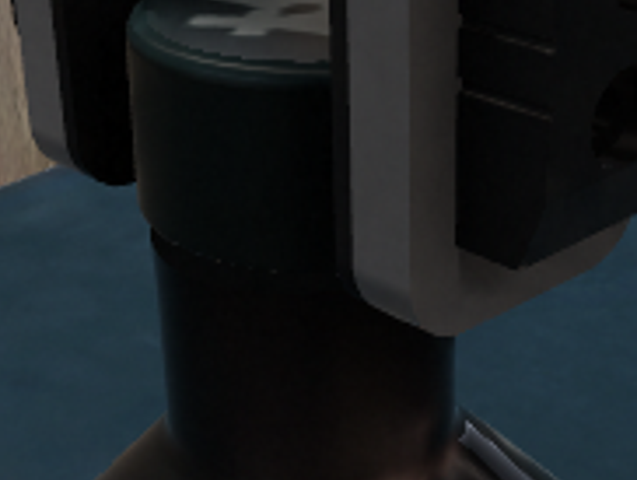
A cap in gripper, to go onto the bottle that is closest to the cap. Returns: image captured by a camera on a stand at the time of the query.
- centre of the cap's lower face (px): (333, 189)
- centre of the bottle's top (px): (300, 222)
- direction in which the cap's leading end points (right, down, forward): [0.09, 0.90, 0.42]
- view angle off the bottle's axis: 64°
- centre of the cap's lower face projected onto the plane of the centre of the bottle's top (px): (335, 247)
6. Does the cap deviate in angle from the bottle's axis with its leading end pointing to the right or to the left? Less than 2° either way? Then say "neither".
neither
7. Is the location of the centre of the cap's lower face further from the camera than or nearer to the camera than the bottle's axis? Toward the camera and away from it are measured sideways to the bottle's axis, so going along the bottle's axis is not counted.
nearer
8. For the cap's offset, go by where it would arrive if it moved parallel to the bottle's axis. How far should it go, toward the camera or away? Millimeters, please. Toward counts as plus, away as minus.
-4.7 mm
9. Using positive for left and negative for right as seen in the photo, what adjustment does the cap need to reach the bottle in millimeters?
+2.7 mm
